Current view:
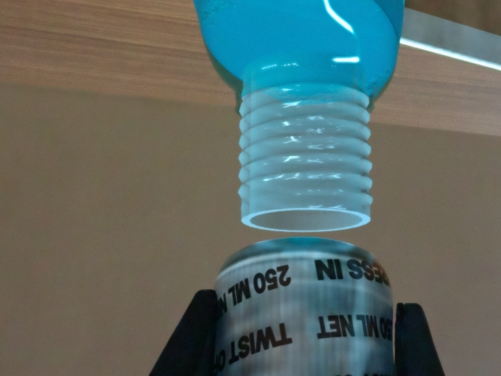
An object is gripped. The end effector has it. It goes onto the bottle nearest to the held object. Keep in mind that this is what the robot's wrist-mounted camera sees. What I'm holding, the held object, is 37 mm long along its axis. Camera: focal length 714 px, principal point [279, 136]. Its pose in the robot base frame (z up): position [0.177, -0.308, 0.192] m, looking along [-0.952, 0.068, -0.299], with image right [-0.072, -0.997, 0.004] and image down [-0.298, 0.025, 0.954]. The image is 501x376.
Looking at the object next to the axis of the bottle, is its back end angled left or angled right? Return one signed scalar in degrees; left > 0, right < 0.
0
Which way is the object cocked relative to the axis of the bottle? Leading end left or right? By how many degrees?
0 degrees
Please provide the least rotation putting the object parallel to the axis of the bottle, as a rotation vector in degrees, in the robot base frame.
[0, -16, 0]
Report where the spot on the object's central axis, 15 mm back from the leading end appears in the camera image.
[302, 349]
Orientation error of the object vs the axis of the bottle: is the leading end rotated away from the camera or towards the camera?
away
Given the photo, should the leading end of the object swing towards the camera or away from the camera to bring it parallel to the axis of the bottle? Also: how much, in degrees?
towards, 16 degrees
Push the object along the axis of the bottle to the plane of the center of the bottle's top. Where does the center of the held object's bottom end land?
[301, 228]
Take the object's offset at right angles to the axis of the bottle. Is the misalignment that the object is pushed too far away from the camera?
Yes
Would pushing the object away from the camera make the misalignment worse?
Yes
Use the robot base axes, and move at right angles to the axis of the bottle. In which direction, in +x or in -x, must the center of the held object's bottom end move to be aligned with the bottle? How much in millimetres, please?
+x, 7 mm
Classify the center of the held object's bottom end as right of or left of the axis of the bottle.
left
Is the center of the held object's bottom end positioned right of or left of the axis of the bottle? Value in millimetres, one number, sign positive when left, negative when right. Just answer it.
+1
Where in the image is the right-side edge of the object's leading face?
[385, 270]
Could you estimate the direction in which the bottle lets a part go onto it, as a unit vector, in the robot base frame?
[0.00, 0.00, -1.00]
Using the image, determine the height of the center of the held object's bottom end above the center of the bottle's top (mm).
8 mm
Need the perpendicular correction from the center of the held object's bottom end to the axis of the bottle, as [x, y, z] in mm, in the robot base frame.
[7.4, -1.1, 0.0]
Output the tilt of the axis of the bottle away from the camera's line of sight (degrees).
79 degrees
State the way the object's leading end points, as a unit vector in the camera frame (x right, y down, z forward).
[0.01, -0.83, 0.55]
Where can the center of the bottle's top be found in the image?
[305, 221]
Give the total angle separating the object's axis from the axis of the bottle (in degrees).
16 degrees
